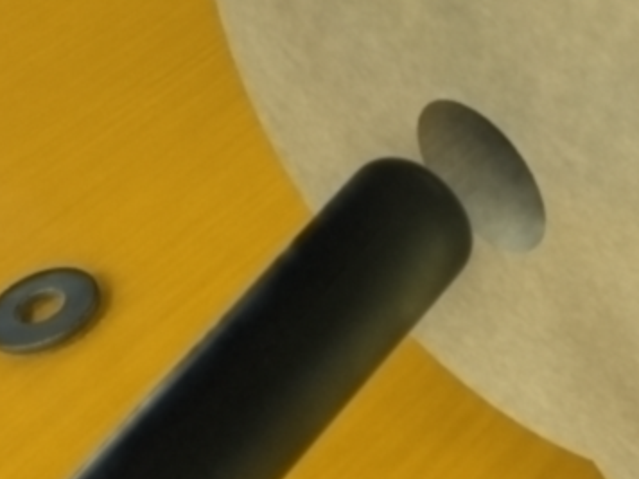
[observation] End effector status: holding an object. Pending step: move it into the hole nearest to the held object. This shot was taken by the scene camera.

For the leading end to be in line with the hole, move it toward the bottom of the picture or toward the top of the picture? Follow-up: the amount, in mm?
1.2 mm down
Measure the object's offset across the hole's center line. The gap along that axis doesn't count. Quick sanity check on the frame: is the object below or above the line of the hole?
Above
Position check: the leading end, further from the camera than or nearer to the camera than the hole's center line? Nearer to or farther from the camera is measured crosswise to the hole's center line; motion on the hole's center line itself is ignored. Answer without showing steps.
nearer
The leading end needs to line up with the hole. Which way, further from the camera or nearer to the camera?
further
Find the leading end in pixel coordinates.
x=433, y=195
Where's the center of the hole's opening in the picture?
x=480, y=179
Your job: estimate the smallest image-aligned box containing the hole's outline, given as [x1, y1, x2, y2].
[416, 99, 545, 253]
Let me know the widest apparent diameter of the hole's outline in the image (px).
179
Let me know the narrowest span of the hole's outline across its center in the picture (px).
88
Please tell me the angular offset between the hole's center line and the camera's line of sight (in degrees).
60
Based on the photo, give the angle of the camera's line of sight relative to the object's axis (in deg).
62
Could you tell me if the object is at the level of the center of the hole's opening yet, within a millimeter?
no
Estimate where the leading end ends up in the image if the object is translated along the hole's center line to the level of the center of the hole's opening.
x=484, y=154
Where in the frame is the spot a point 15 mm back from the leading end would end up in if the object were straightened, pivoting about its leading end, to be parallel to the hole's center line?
x=281, y=319
